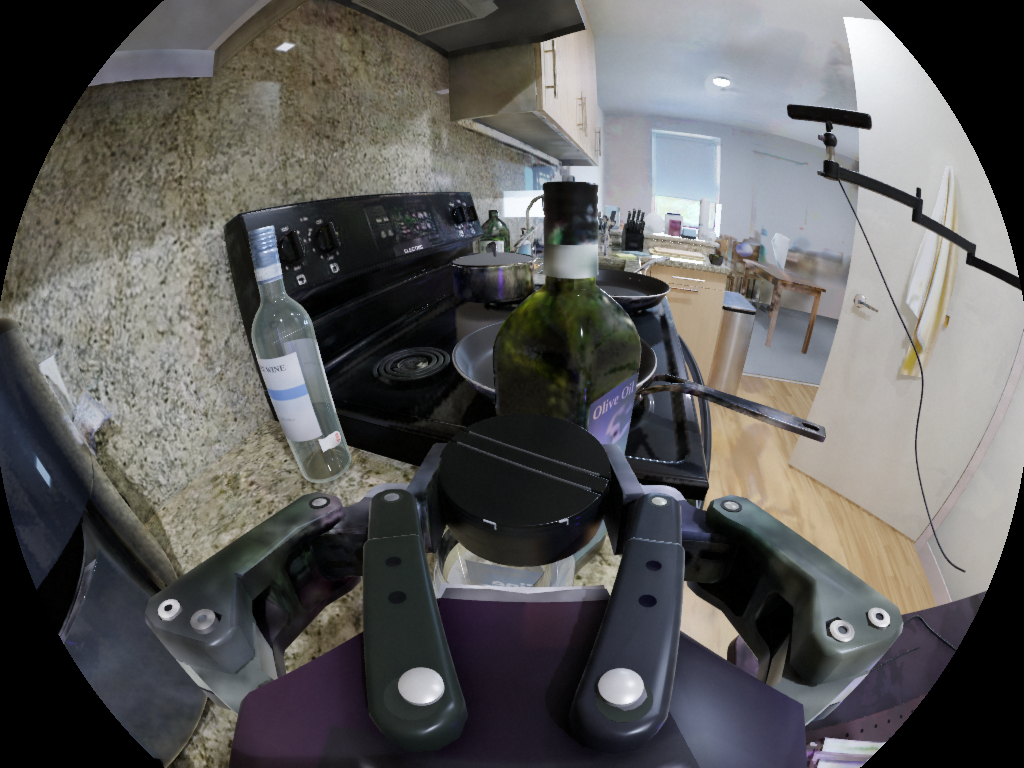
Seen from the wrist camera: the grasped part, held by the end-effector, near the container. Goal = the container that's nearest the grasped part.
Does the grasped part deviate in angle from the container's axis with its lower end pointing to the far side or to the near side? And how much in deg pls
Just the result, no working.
near side, 1.3°
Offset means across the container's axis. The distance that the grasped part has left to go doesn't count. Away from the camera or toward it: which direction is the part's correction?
Away from the camera.
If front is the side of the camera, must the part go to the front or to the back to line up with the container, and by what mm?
To the back, 4.6 mm.
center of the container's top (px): (492, 550)
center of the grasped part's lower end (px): (524, 502)
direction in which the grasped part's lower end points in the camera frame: [0.02, 0.89, 0.46]
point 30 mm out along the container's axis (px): (487, 505)
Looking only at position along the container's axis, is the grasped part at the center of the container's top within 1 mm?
no
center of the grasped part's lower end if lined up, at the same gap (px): (486, 495)
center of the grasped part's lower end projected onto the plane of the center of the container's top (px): (524, 557)
